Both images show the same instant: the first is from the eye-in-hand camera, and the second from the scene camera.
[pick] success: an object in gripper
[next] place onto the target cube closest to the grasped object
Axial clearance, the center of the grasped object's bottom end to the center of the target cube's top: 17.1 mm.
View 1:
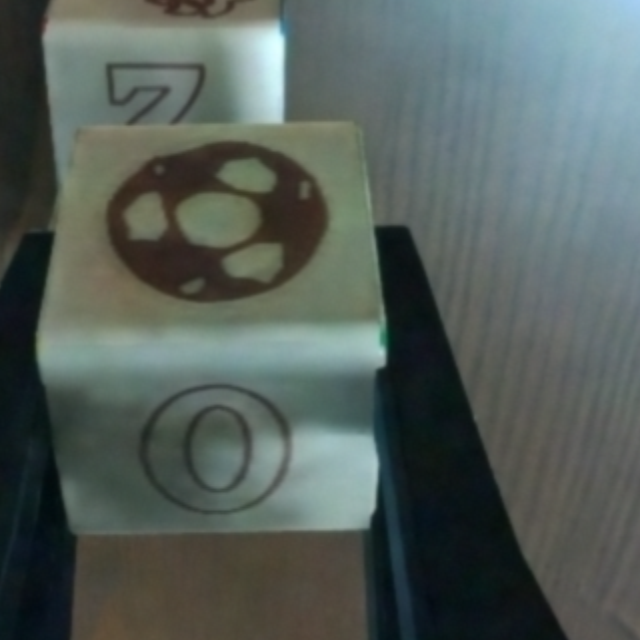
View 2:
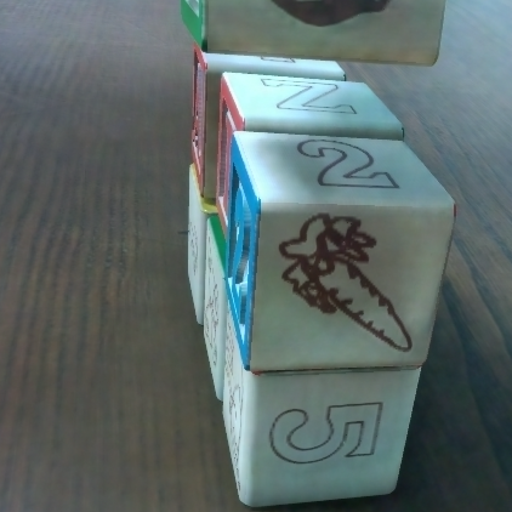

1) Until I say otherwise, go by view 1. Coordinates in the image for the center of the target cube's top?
[166, 124]
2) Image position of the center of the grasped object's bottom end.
[222, 215]
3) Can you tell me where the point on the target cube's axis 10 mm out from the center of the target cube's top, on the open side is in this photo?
[159, 174]
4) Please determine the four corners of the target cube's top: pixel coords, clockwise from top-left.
[38, 27], [286, 29], [282, 213], [57, 211]
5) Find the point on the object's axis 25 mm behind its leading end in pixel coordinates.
[217, 405]
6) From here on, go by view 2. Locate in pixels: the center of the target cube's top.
[339, 163]
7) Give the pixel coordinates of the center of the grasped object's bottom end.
[300, 44]
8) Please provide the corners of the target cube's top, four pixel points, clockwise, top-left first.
[231, 126], [403, 137], [460, 204], [255, 197]
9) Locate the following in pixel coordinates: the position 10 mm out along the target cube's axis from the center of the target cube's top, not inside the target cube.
[347, 98]
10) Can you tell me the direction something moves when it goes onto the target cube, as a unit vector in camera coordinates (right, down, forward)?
[-0.15, 0.83, 0.54]
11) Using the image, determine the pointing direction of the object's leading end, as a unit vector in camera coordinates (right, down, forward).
[-0.11, 0.87, 0.48]
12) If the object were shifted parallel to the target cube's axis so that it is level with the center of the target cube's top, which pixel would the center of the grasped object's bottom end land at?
[290, 160]
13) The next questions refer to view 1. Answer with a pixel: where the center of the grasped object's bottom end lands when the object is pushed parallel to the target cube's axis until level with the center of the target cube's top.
[227, 125]
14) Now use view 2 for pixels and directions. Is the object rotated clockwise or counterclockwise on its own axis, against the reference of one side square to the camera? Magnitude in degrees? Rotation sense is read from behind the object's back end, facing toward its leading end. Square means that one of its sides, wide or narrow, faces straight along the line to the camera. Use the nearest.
Counterclockwise, 13 degrees
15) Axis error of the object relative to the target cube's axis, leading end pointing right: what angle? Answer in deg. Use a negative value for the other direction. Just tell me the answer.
+2
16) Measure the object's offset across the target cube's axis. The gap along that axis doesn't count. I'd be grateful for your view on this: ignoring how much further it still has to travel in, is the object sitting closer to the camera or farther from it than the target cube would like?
closer
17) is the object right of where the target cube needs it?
no
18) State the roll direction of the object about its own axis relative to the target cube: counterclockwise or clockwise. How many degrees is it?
Counterclockwise, 1 degree
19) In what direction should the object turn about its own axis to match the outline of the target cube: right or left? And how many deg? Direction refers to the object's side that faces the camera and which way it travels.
Left, 1 degree
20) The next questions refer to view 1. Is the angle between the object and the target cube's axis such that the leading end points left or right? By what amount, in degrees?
Left, 2 degrees
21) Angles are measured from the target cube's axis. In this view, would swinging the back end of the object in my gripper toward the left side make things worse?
No
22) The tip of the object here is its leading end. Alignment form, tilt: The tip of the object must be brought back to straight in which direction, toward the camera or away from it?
The tip must be brought back 5° away from the camera.
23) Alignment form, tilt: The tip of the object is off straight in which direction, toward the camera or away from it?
The tip is off straight by 5° toward the camera.
